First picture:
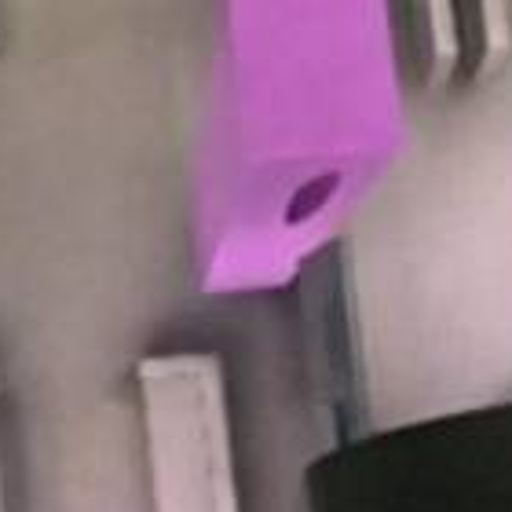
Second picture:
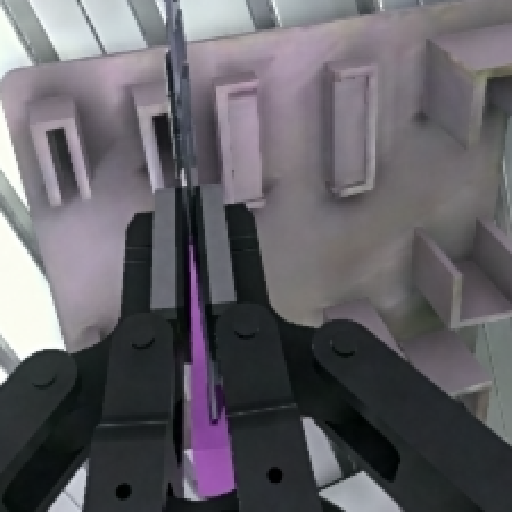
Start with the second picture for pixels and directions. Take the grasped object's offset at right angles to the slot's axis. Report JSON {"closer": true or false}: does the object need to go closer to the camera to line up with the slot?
{"closer": false}

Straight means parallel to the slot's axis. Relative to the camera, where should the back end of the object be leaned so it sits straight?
Toward the camera
